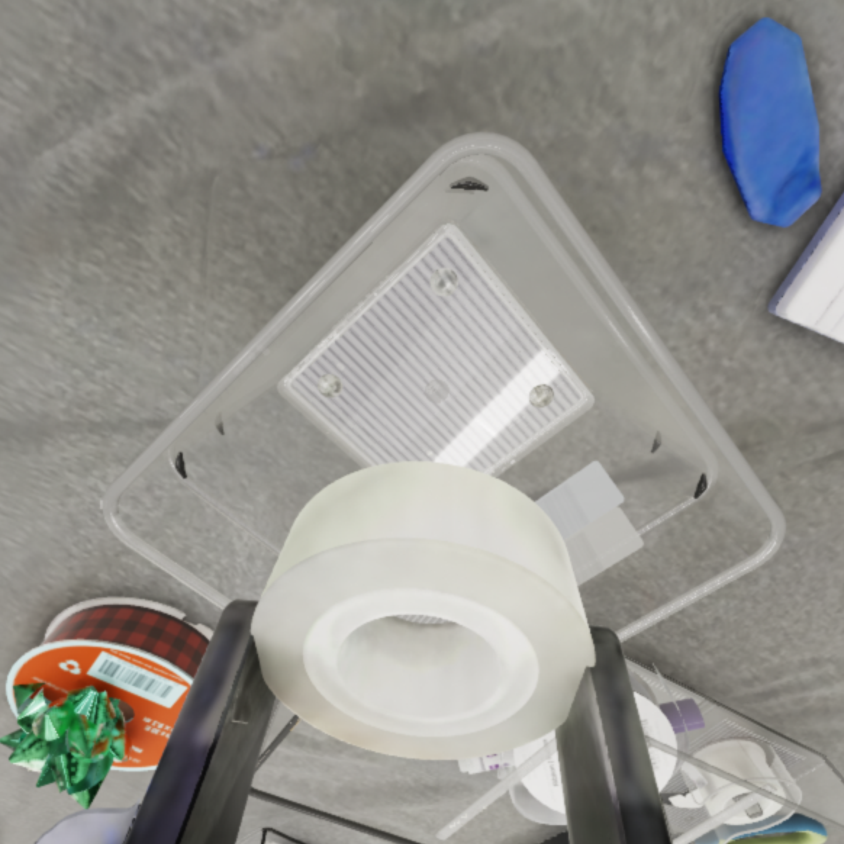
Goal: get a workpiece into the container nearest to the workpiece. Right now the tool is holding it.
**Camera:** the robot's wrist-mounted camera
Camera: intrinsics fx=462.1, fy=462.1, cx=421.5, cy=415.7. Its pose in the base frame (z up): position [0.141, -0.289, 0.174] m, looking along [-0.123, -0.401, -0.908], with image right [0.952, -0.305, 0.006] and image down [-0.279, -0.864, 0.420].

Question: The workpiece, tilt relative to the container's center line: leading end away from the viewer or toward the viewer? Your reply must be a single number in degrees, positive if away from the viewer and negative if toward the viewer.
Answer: -4
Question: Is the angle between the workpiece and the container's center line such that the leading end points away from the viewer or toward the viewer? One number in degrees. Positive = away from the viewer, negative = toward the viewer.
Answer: -4
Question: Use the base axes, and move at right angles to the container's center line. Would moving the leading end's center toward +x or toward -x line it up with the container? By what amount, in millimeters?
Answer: +x, 6.7 mm
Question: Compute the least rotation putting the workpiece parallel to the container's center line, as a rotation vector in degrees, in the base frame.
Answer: [-3, 5, 0]
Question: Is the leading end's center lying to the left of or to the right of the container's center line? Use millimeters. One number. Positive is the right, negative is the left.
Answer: -5.2
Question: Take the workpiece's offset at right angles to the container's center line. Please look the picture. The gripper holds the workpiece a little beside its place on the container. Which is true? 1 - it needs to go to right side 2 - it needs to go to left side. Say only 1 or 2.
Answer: 1
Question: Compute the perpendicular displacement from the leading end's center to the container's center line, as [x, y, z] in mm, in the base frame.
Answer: [6.7, 5.0, 0.0]
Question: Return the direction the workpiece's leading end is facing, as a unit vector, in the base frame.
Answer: [0.09, 0.05, -0.99]
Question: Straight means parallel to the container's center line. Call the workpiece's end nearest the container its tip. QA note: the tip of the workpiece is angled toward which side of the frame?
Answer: Right
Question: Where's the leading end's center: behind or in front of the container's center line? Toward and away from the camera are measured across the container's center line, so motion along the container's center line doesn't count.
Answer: Behind
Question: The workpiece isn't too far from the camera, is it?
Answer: Yes, it is.
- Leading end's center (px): [425, 577]
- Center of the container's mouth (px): [449, 530]
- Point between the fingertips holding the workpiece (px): [420, 624]
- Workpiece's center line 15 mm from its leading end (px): [419, 649]
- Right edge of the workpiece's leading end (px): [570, 579]
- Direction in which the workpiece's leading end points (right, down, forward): [0.07, -0.48, 0.87]
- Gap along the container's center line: 5.5 mm
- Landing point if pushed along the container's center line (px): [424, 557]
